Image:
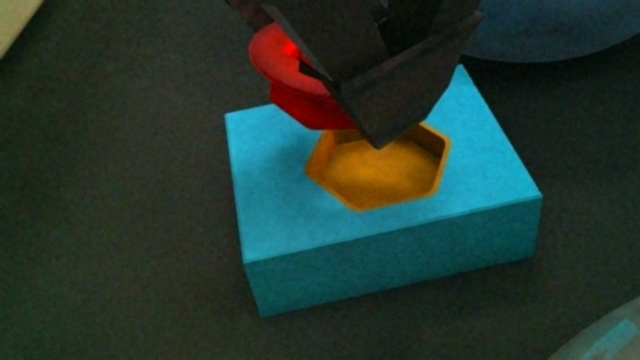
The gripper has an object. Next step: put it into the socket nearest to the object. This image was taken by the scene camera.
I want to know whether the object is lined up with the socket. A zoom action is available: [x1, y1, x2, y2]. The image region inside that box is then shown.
[150, 0, 490, 340]
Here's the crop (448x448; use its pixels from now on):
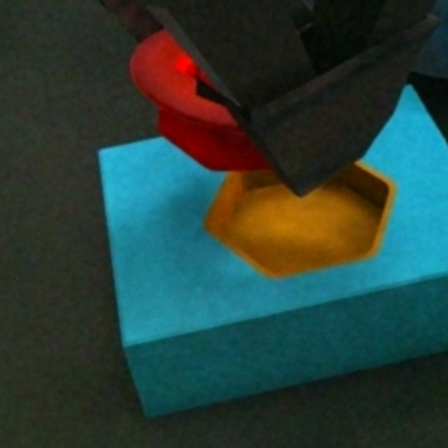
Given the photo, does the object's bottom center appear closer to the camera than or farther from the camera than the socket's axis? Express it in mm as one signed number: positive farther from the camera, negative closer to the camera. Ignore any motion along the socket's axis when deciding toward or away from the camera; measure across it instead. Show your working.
Bottom at (237, 133), socket at (300, 205)
Gap along the axis ≈ 17.5 mm
Pushed straight in, it lands at (248, 208)
Its miss has a component of 2.2 px farther from the camera
Scale that way ≈ 3.74 px/mm
Offset = 2.2 / 3.74 = 0.6 mm
Answer: +0.6
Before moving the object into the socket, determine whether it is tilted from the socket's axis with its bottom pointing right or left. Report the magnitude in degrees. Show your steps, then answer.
Bottom at (237, 133)
10 mm back along its center line: (245, 79)
If it were straight, that would be at (231, 83)
The difference has a component of 14.4 px right
At about 6.24 px/mm, that's 14.4 / 6.24 = 2.3 mm
Its tail end leans asin(2.3 / 10) = 13° that way, so its bottom points left
Answer: Left, 13°
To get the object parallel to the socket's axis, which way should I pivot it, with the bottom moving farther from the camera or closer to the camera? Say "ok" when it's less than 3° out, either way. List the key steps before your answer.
Bottom at (237, 133)
10 mm back along its center line: (245, 79)
If it were straight, that would be at (231, 83)
The difference has a component of 4.3 px farther from the camera
At about 3.57 px/mm, that's 4.3 / 3.57 = 1.2 mm
Its tail end leans asin(1.2 / 10) = 7° that way, so its bottom points closer to the camera
Answer: Farther
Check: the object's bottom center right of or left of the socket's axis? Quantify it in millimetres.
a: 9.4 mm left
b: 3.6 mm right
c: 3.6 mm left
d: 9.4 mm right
a
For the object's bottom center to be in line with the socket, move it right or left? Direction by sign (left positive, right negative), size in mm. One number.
-9.4
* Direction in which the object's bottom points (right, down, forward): [-0.11, 0.79, 0.60]
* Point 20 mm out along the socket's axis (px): (293, 116)
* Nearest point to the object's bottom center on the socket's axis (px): (294, 128)
